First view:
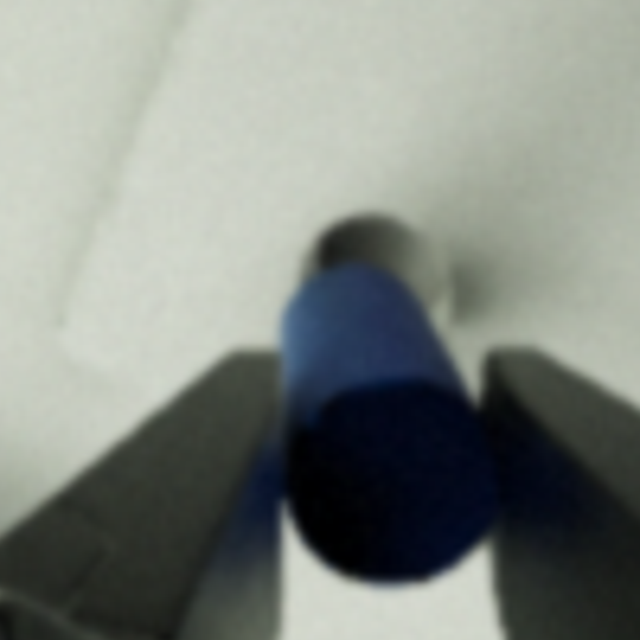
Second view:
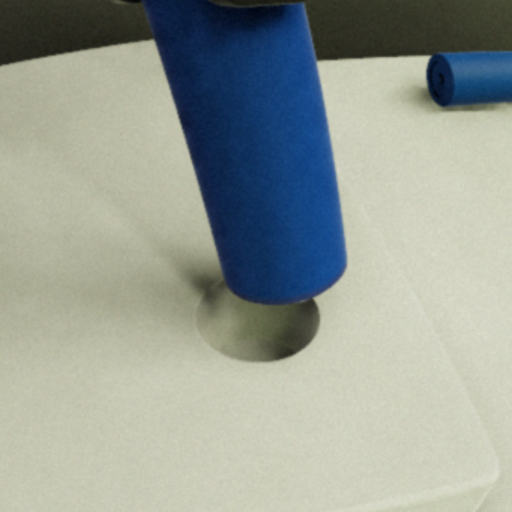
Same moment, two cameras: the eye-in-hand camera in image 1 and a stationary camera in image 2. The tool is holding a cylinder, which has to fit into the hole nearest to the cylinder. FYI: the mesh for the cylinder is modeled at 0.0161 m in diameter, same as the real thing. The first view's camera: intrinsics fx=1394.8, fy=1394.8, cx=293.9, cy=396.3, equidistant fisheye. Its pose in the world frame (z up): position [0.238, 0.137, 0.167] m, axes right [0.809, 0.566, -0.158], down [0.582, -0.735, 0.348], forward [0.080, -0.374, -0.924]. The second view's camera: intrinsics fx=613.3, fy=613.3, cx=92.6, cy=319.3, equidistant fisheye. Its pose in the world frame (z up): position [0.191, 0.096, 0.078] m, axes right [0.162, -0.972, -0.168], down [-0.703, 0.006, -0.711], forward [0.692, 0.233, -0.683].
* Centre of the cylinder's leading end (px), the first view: [353, 337]
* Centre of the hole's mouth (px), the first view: [374, 288]
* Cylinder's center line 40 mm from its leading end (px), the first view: [385, 449]
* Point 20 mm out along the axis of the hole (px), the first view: [353, 345]
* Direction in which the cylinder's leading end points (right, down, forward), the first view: [-0.02, -0.26, 0.97]
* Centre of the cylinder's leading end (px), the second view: [285, 267]
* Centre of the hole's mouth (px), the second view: [257, 314]
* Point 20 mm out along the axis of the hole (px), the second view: [258, 187]
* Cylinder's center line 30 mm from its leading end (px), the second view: [233, 37]
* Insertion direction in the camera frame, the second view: [0.17, 0.71, 0.68]
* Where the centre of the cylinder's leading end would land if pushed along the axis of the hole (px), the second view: [283, 310]
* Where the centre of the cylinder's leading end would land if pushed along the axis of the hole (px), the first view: [361, 317]
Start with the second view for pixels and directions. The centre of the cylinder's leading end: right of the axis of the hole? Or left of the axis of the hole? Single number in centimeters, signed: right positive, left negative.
0.3
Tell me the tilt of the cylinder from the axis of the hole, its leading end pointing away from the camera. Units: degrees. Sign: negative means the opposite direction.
-4
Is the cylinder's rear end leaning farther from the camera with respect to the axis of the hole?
Yes
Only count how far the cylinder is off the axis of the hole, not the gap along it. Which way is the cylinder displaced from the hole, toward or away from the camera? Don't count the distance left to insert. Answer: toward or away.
away
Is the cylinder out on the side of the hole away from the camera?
Yes
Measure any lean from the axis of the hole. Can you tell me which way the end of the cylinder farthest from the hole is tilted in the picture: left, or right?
Left
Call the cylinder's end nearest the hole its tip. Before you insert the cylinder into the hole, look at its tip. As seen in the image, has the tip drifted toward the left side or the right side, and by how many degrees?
The right side, 11 degrees
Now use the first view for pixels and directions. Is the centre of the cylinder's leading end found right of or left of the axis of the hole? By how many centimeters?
0.0 cm
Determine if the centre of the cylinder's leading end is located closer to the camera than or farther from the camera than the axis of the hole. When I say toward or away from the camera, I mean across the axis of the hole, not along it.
Farther
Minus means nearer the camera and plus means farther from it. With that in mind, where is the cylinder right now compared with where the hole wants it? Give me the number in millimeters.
+4 mm
